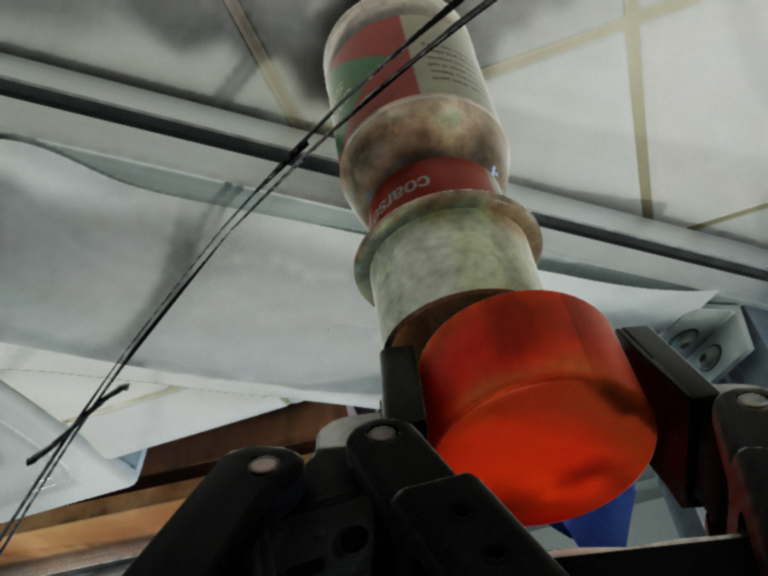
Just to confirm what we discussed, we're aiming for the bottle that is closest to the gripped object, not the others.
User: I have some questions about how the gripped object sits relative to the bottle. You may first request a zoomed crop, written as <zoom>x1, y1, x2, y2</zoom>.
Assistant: <zoom>308, 100, 768, 560</zoom>
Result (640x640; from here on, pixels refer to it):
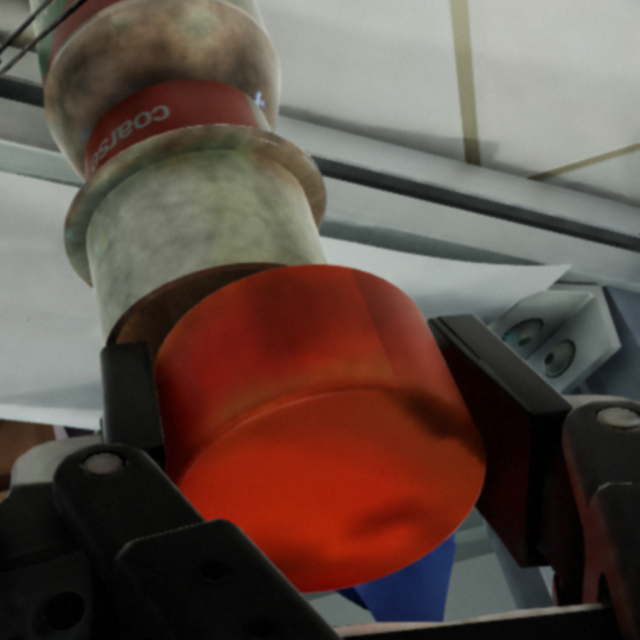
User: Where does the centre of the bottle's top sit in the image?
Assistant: (224, 340)
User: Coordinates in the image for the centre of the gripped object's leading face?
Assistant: (290, 373)
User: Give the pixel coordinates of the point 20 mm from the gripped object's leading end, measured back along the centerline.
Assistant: (321, 474)
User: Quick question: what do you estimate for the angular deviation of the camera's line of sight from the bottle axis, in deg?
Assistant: 56°
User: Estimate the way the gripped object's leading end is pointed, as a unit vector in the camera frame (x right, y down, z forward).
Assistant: [-0.08, -0.62, 0.78]
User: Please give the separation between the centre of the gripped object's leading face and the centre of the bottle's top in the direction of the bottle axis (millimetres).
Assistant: 7.5 mm
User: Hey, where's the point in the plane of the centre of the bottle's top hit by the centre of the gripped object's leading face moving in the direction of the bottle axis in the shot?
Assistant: (278, 333)
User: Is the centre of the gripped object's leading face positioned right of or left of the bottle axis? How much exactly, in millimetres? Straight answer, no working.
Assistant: right, 8.3 mm
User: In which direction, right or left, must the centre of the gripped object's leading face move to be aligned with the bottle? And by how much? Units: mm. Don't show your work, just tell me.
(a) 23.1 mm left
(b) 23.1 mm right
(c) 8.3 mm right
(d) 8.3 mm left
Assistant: d
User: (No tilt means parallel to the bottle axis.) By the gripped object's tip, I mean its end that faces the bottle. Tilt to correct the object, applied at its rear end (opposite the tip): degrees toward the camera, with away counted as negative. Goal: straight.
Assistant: -13°
